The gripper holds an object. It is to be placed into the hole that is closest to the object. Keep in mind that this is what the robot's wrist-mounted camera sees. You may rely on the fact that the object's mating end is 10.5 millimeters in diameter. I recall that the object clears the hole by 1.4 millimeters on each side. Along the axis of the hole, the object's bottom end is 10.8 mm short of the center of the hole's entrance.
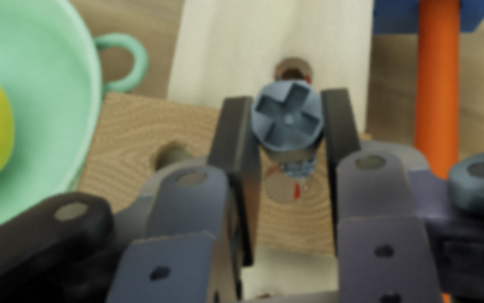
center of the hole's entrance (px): (285,181)
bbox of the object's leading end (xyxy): [285, 152, 313, 179]
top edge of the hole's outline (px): (286,160)
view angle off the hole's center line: 11 deg
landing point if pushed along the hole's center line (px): (297,173)
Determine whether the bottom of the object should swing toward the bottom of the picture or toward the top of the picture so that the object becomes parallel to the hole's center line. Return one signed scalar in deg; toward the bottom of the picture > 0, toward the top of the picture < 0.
0
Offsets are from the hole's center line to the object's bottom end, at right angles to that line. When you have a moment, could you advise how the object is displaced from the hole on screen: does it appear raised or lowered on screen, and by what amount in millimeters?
Raised, 2.6 mm
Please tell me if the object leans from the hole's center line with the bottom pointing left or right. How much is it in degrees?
6 deg right
